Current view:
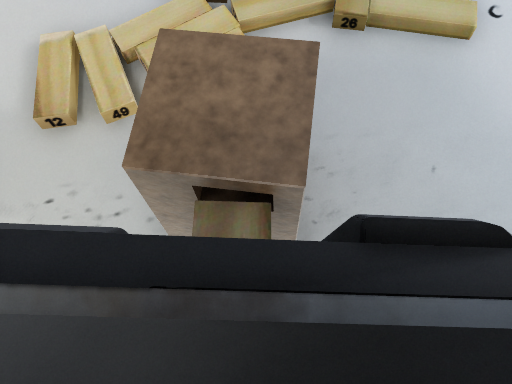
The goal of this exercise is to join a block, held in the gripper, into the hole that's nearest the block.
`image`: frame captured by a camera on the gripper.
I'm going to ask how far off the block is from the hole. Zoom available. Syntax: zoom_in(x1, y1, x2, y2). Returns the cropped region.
zoom_in(160, 150, 310, 300)
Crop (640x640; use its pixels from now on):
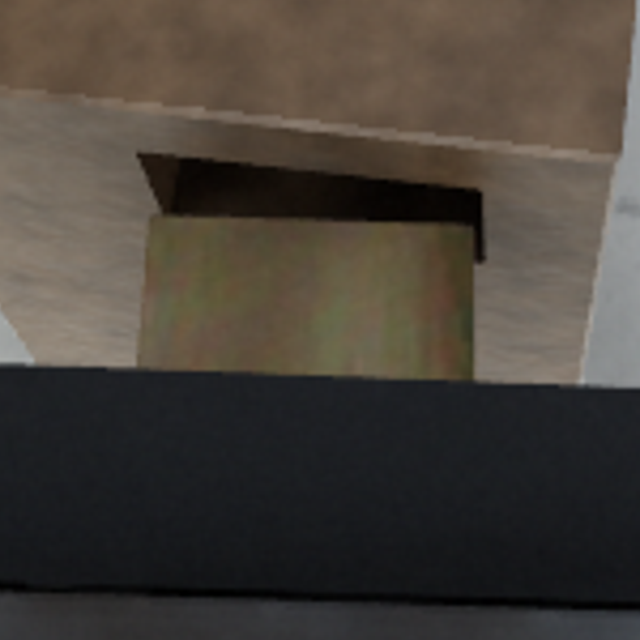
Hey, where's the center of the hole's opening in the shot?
(317, 209)
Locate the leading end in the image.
(313, 255)
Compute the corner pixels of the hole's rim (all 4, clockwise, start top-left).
(135, 151), (485, 190), (484, 264), (165, 227)
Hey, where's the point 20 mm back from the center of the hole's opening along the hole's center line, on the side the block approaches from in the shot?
(272, 480)
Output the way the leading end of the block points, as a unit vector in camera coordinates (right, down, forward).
[0.01, -0.89, 0.45]
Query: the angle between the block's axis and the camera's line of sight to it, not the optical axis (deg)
65°
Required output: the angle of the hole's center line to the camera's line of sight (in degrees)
69°
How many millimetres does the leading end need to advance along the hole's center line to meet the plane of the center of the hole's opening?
3.5 mm
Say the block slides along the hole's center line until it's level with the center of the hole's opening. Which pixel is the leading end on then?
(320, 209)
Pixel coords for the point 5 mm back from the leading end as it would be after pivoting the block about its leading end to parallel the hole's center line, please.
(302, 321)
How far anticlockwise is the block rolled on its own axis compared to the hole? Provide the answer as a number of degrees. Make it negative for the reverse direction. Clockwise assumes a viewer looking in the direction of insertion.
-4
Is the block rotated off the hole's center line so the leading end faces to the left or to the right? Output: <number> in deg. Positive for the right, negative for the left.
-7
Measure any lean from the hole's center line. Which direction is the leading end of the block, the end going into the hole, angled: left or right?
left
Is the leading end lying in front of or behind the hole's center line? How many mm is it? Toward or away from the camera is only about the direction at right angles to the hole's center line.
In front, 0.1 mm
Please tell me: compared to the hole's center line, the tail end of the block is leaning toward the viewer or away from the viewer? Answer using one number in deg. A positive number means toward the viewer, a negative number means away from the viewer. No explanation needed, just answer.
5
